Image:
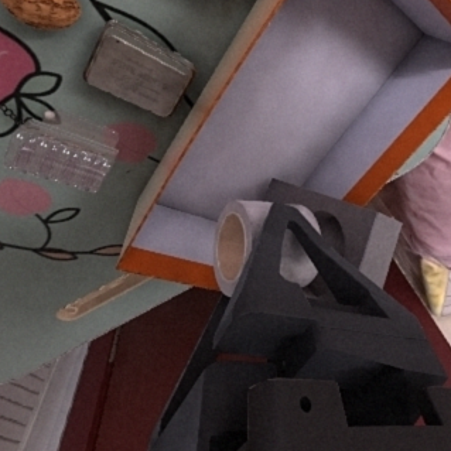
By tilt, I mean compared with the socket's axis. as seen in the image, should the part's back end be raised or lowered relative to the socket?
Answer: it should be raised.
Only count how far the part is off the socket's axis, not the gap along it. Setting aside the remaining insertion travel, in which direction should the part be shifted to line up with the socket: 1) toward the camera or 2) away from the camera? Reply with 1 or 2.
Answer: 2
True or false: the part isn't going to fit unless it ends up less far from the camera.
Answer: False
